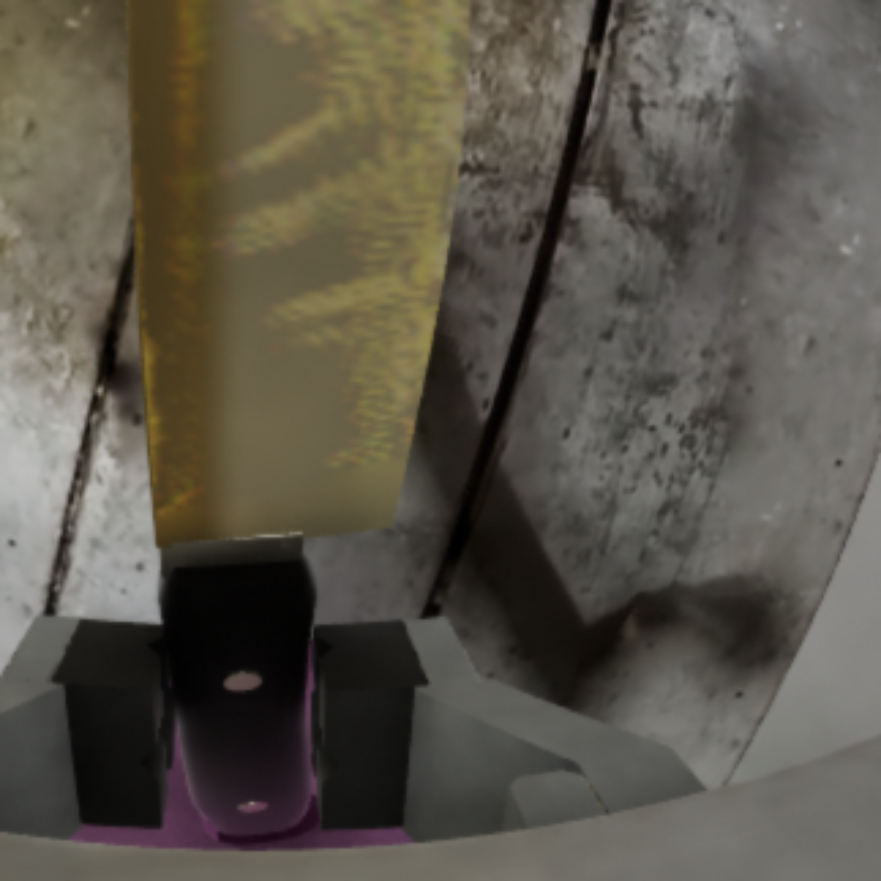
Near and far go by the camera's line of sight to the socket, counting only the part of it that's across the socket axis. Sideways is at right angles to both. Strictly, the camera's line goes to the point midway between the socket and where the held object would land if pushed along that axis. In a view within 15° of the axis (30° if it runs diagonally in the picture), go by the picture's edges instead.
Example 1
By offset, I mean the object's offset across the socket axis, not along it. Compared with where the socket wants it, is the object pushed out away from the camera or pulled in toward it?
Pulled in

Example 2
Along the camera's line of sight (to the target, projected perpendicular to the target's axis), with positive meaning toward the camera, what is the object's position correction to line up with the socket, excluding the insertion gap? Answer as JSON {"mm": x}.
{"mm": -2}

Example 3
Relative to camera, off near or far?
Near

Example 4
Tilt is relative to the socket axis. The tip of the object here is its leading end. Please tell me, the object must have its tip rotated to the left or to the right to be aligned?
To the right.

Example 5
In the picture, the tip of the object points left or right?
left

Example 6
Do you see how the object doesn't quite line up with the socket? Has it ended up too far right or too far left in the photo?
It's ended up too far left.

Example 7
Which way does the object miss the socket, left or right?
left
